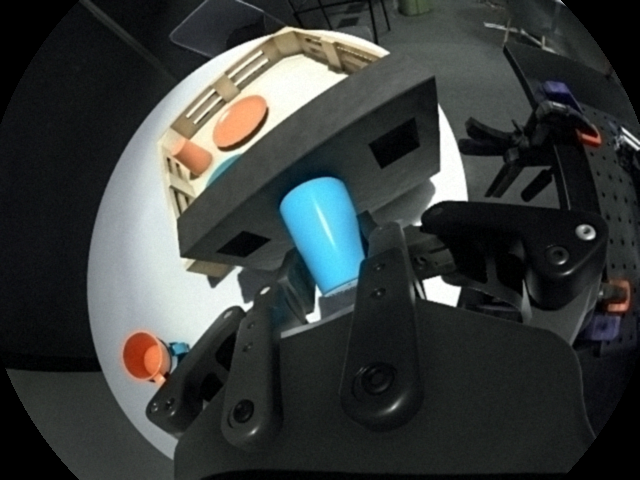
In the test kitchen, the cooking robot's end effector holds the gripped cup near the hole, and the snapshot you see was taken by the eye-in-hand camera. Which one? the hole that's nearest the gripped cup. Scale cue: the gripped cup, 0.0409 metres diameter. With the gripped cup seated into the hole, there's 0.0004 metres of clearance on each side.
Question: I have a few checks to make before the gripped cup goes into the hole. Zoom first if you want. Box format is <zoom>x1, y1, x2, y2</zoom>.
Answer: <zoom>220, 110, 400, 290</zoom>
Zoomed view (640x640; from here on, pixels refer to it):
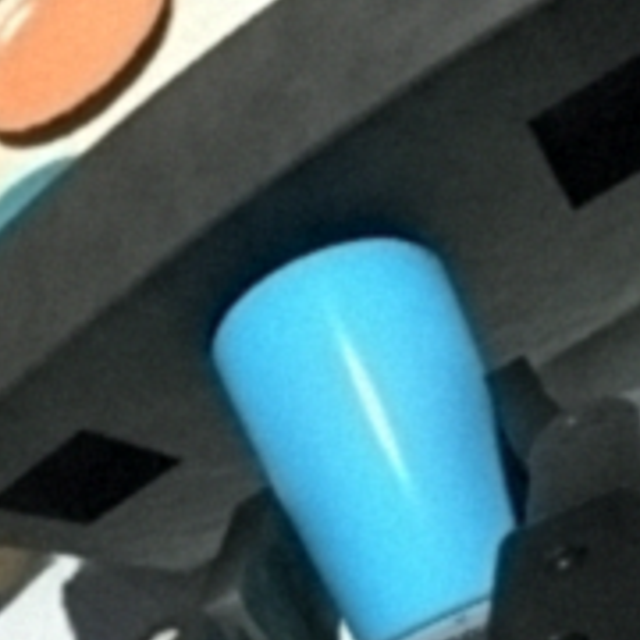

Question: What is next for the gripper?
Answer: Move the gripped cup 2.4 mm further from the camera. Then guide it straight in.

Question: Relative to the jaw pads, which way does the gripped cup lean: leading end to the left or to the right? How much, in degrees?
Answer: right, 0.7°

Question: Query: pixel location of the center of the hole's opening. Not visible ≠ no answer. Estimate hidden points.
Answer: (326, 315)

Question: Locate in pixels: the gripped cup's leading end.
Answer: (331, 320)

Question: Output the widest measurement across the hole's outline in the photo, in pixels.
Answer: 247 px

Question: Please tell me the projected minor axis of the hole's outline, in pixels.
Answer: 131 px

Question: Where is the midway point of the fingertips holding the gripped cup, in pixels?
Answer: (410, 485)

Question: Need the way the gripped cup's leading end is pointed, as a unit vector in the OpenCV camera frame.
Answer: [-0.36, -0.86, 0.35]

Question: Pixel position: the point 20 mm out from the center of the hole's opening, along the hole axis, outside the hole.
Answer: (371, 413)

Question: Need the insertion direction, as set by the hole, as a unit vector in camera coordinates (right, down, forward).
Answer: [-0.37, -0.85, 0.37]

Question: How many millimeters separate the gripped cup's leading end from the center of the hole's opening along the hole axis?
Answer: 2.9 mm

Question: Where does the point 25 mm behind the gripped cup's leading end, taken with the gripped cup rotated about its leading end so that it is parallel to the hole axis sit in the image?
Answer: (389, 450)

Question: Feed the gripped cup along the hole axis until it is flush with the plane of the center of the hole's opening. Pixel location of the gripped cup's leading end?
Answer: (325, 307)
